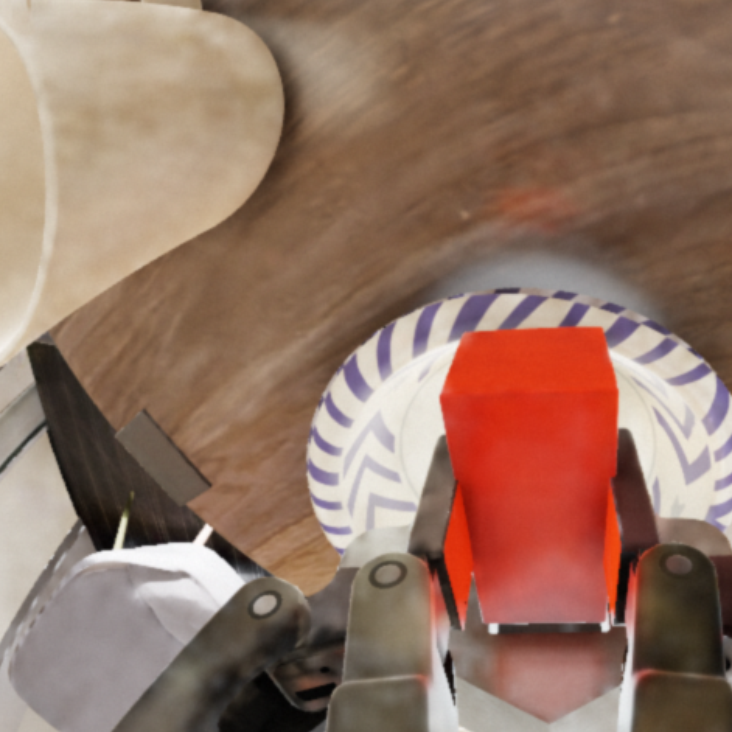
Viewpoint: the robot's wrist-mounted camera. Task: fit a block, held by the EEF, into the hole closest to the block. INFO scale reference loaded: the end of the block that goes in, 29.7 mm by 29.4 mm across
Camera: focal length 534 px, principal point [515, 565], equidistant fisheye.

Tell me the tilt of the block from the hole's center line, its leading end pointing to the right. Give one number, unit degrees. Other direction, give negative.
1
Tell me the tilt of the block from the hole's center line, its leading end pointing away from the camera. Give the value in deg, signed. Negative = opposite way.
-1
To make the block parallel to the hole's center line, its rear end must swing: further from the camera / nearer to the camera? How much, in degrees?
Nearer, 1 degree
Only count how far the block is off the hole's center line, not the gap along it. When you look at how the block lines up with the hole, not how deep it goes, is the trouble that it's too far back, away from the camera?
No
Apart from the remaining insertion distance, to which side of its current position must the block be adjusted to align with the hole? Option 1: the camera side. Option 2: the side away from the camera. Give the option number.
2
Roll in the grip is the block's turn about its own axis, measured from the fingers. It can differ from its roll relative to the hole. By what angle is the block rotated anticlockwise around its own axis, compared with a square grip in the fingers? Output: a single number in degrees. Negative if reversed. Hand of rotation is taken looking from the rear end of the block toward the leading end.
-2
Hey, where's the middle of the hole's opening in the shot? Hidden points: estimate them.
[547, 586]
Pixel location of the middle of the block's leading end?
[544, 579]
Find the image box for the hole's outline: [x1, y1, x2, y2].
[487, 545, 609, 633]
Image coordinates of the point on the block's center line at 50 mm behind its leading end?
[533, 402]
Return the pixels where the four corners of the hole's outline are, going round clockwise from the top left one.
[493, 547], [600, 545], [609, 631], [487, 633]
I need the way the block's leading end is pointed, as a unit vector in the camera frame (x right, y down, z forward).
[0.08, 0.70, 0.71]
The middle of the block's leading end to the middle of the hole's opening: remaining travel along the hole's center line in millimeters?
6 mm
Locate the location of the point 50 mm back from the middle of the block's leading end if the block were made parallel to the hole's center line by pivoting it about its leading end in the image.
[535, 404]
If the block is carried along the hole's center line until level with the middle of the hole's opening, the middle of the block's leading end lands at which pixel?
[545, 594]
